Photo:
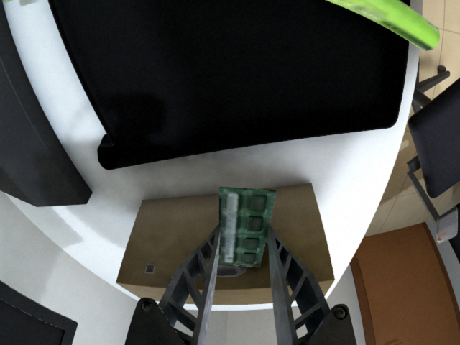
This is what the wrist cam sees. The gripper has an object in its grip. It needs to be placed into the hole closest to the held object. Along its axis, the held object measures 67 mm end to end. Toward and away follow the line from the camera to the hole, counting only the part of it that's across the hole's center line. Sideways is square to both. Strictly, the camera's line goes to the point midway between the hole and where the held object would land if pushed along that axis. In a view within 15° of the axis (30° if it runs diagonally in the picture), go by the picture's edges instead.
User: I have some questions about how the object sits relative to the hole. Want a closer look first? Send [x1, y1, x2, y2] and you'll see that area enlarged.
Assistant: [180, 130, 340, 290]
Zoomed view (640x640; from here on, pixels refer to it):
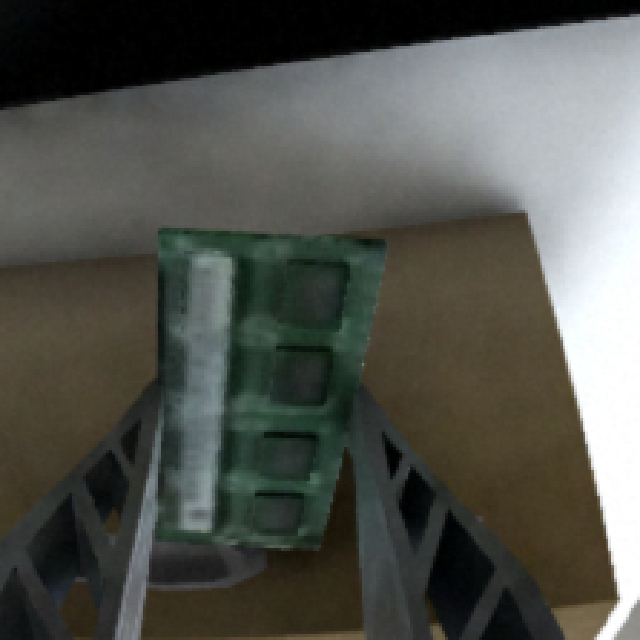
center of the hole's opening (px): [150, 561]
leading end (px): [237, 544]
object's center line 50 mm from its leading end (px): [263, 336]
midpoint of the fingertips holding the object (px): [255, 416]
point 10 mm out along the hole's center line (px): [137, 539]
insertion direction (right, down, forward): [0.19, 0.72, 0.67]
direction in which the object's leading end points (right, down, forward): [-0.04, 0.84, 0.54]
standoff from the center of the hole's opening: 5.6 mm
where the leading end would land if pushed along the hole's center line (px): [242, 556]

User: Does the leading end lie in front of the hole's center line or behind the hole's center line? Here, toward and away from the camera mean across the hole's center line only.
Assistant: in front

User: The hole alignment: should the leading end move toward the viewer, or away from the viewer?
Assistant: away

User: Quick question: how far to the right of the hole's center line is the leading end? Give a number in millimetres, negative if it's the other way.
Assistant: 15.0

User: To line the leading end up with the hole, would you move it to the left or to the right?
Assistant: left

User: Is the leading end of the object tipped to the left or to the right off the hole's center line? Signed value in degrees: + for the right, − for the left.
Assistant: -16

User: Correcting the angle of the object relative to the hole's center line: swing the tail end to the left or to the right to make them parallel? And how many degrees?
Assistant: left, 16 deg

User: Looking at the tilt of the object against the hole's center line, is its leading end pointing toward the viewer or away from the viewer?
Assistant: toward

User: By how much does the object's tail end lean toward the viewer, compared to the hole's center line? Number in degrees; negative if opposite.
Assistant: -4
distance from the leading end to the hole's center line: 16.7 mm
